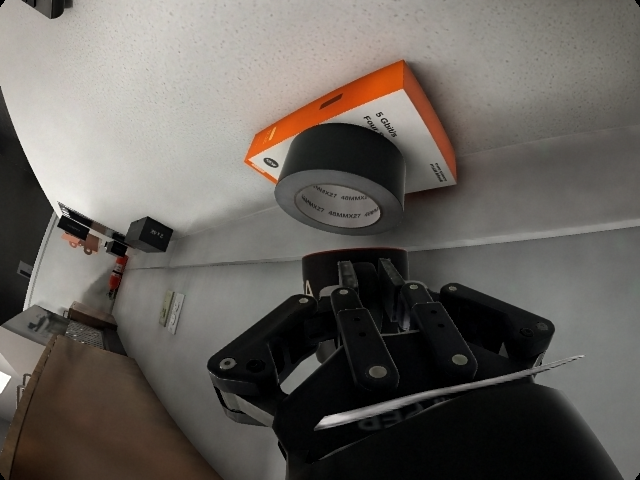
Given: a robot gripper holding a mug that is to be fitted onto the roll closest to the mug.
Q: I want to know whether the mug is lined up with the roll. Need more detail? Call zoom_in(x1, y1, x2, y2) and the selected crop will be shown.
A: zoom_in(200, 110, 510, 420)
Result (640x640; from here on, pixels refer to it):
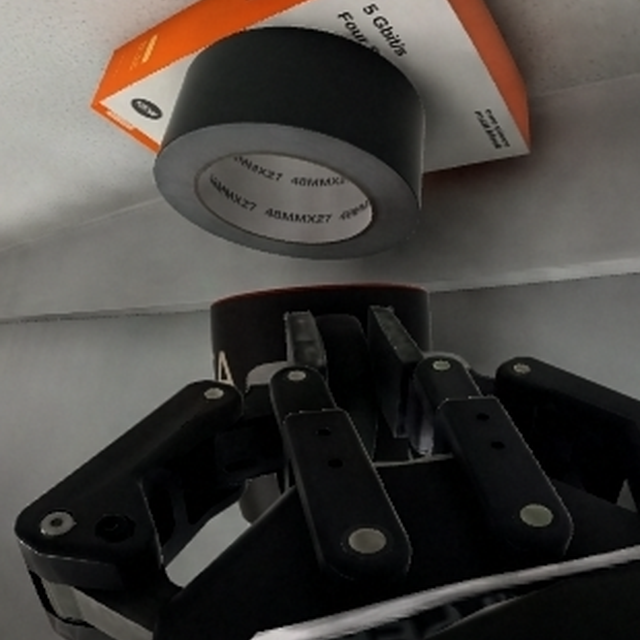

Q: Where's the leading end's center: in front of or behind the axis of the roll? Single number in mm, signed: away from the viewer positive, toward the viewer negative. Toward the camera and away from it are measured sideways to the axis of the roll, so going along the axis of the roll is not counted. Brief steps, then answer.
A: Leading end at x=319, y=300, roll at x=284, y=204
Gap along the axis ≈ 40.6 mm
Pushed straight on, it lands at x=333, y=212
Its miss has a component of 1.4 px toward the viewer
Scale that way ≈ 1.08 px/mm
Offset = 1.4 / 1.08 = 1.3 mm
So: -1.3

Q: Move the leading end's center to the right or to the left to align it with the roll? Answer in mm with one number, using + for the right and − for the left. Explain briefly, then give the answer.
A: Leading end at x=319, y=300, roll at x=284, y=204
Gap along the axis ≈ 40.6 mm
Pushed straight on, it lands at x=333, y=212
Its miss has a component of 50.2 px to the right
Scale that way ≈ 2.31 px/mm
Offset = 50.2 / 2.31 = 21.7 mm
So: -21.7

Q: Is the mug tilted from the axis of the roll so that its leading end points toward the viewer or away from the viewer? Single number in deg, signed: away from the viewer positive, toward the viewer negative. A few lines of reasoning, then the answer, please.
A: If it were straight, the mug would be seen about 71° from end-on
It's seen about 83° from end-on
Its tail end leans 83 - 71 = 12° away from the viewer, so its leading end points toward the viewer
So: -12

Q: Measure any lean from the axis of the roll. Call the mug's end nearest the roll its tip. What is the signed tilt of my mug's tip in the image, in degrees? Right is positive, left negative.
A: -14°

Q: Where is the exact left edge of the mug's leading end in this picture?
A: x=210, y=305

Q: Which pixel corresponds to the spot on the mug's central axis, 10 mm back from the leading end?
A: x=320, y=325

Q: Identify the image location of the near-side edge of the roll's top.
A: x=290, y=125

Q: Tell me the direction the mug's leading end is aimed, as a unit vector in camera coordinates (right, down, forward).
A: [-0.04, -0.98, 0.18]

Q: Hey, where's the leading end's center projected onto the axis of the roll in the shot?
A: x=266, y=291
